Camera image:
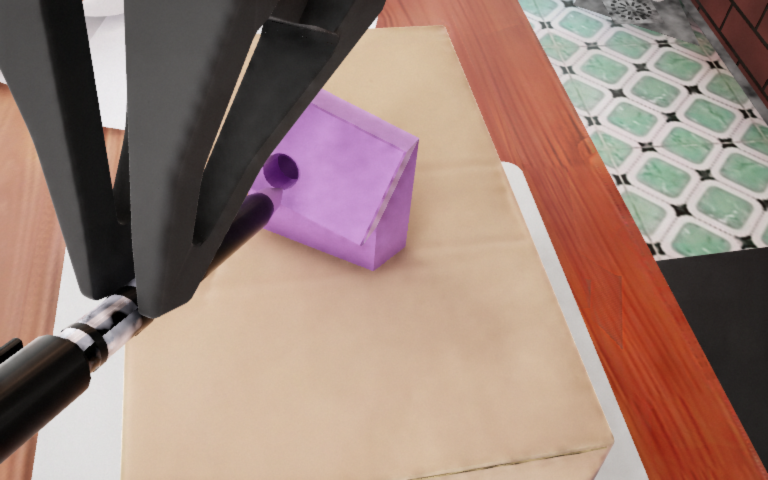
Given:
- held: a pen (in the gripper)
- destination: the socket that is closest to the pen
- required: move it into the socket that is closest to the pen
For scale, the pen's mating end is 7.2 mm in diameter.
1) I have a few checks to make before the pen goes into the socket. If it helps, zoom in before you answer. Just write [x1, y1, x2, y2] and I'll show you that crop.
[210, 130, 330, 250]
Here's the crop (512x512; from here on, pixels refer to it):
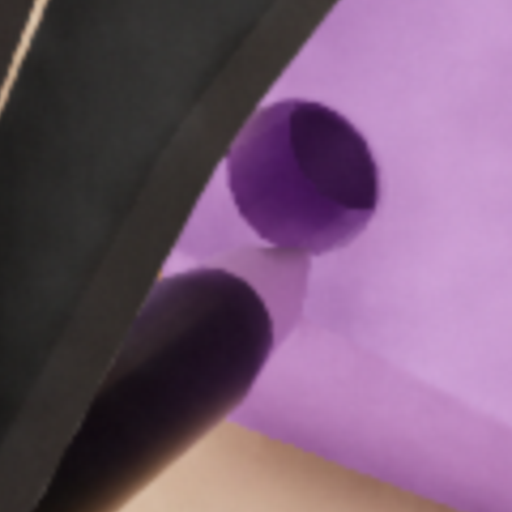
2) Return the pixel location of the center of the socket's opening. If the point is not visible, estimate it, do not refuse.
(302, 177)
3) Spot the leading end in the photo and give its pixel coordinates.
(311, 249)
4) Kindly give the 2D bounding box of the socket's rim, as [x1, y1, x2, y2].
[227, 98, 377, 255]
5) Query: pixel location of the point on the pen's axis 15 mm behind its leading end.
(215, 325)
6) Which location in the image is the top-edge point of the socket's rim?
(298, 98)
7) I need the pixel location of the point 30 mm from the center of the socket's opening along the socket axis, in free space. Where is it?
(114, 306)
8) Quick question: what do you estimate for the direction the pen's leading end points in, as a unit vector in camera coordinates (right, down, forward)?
[0.28, -0.39, 0.88]
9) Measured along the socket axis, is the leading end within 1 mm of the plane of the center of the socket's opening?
Yes
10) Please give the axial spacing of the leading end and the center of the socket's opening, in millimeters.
0.2
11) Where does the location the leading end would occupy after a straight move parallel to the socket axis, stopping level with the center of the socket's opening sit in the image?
(312, 248)
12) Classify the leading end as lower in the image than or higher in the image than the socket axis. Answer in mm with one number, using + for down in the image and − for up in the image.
4.9
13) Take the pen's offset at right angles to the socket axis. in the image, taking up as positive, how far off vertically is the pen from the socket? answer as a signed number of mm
-4.9 mm
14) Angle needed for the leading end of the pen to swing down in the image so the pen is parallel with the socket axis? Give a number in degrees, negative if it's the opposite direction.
3
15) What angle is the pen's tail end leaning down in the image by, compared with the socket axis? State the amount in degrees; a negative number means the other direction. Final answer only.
3
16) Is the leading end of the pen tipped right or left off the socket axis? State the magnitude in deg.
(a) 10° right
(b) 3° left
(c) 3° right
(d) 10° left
c
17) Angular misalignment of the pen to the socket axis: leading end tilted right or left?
Right
